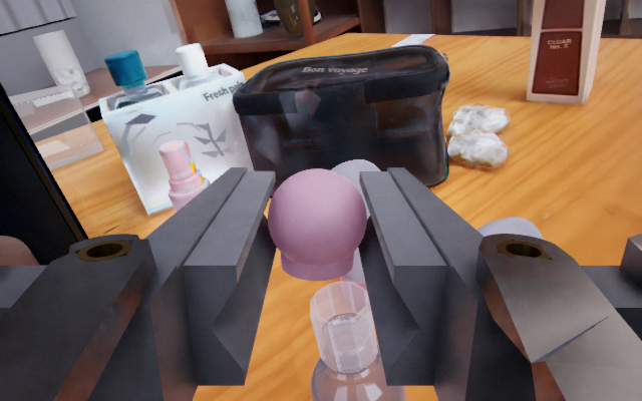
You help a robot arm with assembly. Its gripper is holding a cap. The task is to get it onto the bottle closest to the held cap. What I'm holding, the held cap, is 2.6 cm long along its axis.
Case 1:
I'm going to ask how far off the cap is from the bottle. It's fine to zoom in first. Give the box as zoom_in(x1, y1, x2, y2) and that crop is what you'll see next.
zoom_in(210, 130, 440, 360)
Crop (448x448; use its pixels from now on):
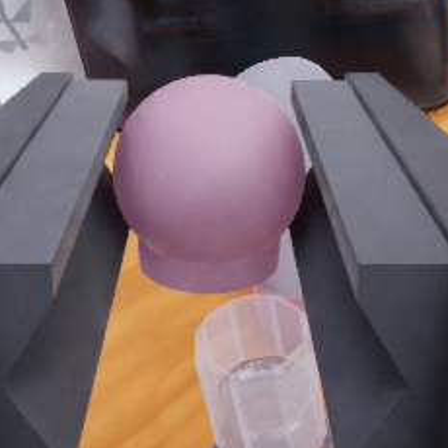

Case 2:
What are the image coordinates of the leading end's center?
x=209, y=259

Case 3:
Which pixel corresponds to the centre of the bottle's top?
x=251, y=333

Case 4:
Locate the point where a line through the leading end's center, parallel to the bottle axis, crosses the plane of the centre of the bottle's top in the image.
x=228, y=343

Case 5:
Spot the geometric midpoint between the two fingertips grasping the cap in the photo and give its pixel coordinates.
x=209, y=155

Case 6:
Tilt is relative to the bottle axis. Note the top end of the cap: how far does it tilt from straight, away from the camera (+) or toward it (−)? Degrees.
10.6°

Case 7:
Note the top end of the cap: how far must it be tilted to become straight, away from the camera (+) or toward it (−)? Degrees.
-10.6°

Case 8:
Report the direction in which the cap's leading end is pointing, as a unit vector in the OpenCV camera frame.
[0.00, 0.94, 0.33]

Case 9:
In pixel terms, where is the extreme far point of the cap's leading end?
x=200, y=228

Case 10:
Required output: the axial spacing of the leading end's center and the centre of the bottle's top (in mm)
16 mm

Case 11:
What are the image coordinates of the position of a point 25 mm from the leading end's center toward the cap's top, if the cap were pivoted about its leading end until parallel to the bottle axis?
x=172, y=102

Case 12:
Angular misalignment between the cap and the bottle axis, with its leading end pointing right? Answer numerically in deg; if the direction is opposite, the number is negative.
-11.5

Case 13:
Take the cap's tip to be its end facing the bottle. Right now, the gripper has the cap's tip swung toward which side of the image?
Left

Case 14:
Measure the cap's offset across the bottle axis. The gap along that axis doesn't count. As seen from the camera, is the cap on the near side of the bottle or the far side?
near

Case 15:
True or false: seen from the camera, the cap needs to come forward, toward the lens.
False
